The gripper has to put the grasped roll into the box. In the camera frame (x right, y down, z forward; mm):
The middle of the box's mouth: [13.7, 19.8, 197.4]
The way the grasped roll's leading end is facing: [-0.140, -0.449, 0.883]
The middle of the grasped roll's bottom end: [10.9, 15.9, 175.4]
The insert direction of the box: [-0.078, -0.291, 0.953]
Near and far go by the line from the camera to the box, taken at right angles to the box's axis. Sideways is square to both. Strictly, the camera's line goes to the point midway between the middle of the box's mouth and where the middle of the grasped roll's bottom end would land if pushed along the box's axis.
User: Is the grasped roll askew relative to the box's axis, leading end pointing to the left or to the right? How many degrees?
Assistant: 0°

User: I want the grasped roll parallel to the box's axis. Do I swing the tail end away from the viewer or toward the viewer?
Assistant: Toward

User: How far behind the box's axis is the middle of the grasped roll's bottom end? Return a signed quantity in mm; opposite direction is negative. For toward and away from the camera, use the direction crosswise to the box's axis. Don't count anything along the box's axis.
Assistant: -11.0

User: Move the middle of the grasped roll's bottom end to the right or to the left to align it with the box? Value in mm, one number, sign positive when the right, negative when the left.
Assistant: 0.6
